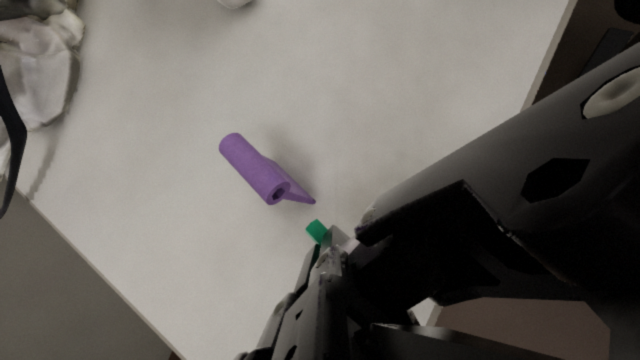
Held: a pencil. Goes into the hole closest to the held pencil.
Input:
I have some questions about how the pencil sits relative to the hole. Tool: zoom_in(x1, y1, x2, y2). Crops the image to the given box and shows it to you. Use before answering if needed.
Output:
zoom_in(230, 140, 330, 240)
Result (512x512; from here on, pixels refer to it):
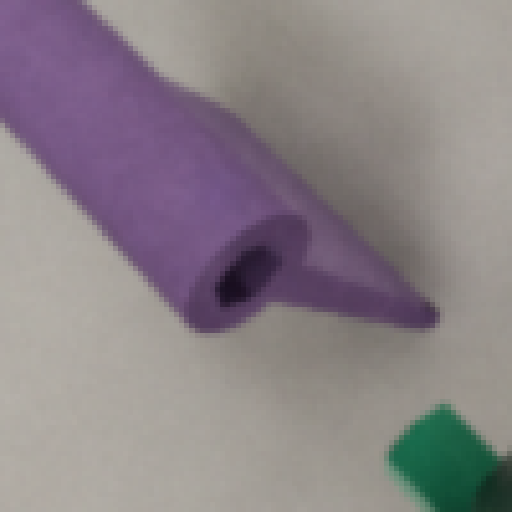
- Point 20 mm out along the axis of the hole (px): (378, 407)
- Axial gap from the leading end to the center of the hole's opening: 27.2 mm
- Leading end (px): (413, 435)
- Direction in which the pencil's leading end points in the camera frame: [-0.69, -0.65, 0.31]
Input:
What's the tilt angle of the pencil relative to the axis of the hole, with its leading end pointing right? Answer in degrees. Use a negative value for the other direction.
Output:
0
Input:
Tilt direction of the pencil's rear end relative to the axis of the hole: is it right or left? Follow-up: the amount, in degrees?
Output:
0 degrees
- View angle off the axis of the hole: 62 degrees
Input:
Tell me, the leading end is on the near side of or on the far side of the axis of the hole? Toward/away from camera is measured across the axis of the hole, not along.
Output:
Near side
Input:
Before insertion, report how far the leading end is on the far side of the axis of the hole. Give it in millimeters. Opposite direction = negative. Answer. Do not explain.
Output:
-8.0
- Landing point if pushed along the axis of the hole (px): (226, 242)
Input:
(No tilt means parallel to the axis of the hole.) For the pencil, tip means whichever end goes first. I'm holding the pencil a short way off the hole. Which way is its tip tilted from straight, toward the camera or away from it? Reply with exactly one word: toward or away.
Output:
toward
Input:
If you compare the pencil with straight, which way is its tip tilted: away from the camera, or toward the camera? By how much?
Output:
Toward the camera, 6 degrees
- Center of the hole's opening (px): (249, 274)
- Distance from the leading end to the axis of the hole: 8.0 mm
